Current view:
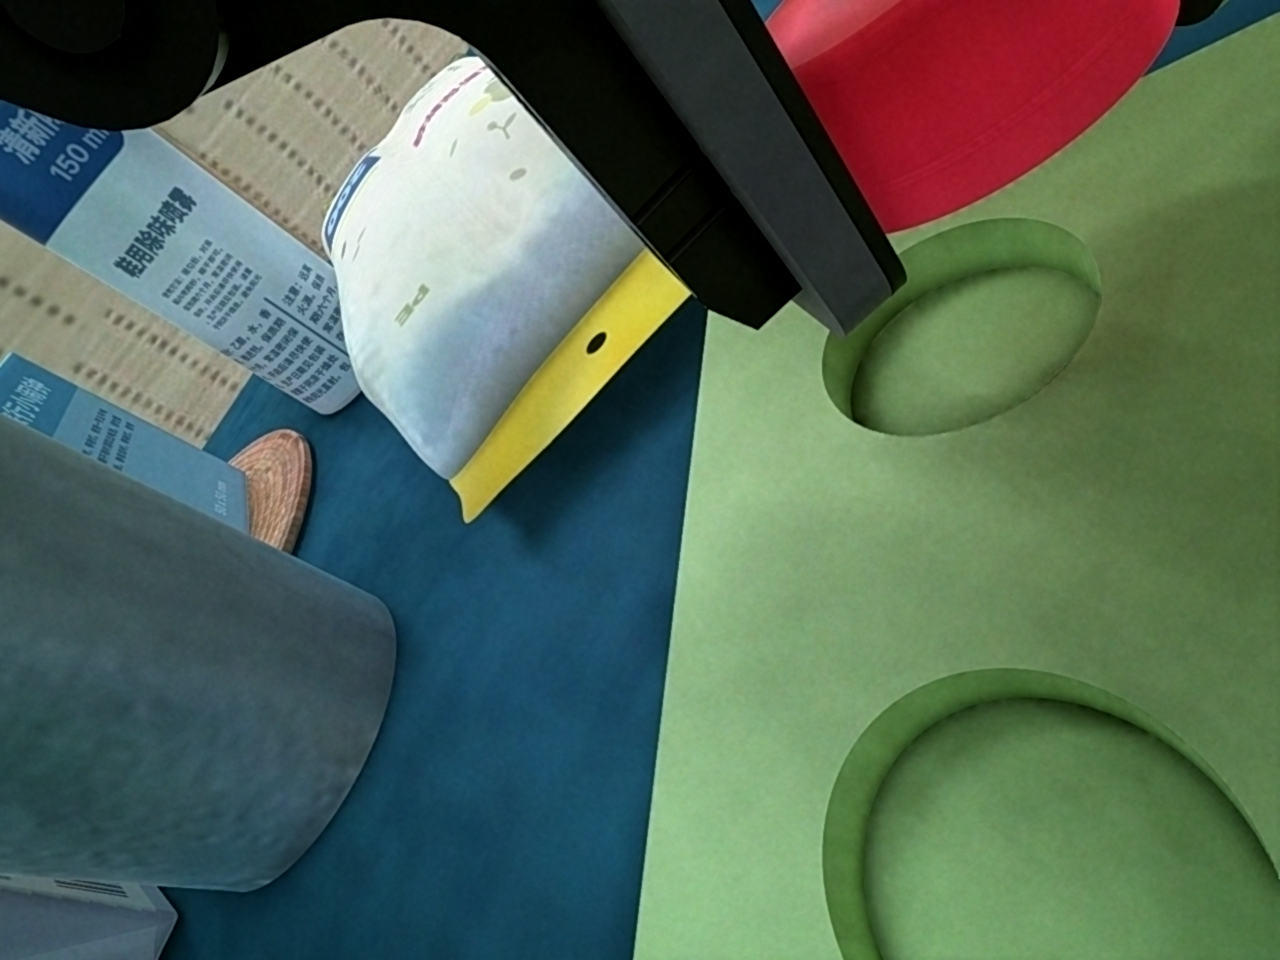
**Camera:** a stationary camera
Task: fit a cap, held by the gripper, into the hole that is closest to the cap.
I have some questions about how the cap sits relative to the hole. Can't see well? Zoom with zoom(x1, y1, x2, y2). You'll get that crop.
zoom(610, 0, 1280, 670)
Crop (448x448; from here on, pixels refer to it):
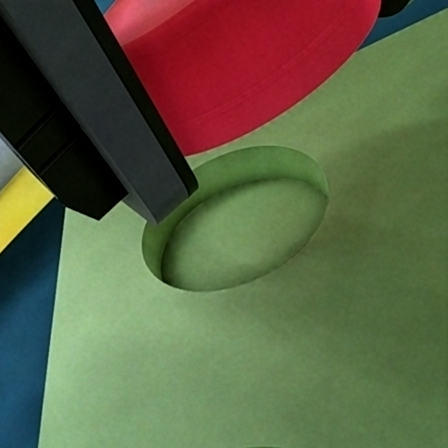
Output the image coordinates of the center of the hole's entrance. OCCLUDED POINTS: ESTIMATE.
(223,215)
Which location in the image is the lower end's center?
(239,73)
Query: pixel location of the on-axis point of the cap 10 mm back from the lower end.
(205,4)
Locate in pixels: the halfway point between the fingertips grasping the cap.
(229,54)
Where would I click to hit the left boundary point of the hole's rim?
(142,255)
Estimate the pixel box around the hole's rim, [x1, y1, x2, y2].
[141, 146, 328, 291]
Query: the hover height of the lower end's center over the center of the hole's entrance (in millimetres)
26
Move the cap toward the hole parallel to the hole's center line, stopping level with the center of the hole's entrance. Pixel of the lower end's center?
(290,201)
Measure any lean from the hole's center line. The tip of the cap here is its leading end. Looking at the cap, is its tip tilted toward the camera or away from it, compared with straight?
toward
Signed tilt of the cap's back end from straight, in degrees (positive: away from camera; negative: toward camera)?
+8°
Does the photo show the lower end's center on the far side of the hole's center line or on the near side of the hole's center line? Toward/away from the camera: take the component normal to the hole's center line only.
Near side
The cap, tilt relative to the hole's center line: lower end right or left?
Right
